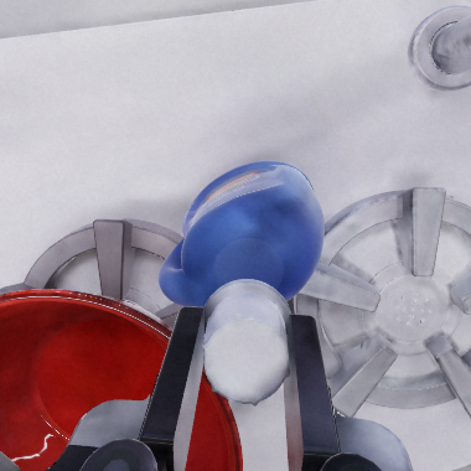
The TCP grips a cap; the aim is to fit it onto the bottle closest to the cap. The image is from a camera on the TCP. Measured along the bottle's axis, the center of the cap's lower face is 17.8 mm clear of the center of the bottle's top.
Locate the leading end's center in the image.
[246, 324]
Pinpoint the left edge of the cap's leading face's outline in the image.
[200, 321]
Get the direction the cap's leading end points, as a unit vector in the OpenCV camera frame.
[0.01, 0.03, 1.00]
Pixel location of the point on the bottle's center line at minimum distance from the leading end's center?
[245, 295]
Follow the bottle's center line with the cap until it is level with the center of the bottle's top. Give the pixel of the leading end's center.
[248, 296]
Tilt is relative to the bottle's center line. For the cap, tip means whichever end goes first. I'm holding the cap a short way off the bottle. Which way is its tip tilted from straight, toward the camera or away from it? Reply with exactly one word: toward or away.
away
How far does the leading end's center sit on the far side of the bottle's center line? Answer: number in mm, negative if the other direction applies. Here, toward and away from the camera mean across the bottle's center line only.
8.7
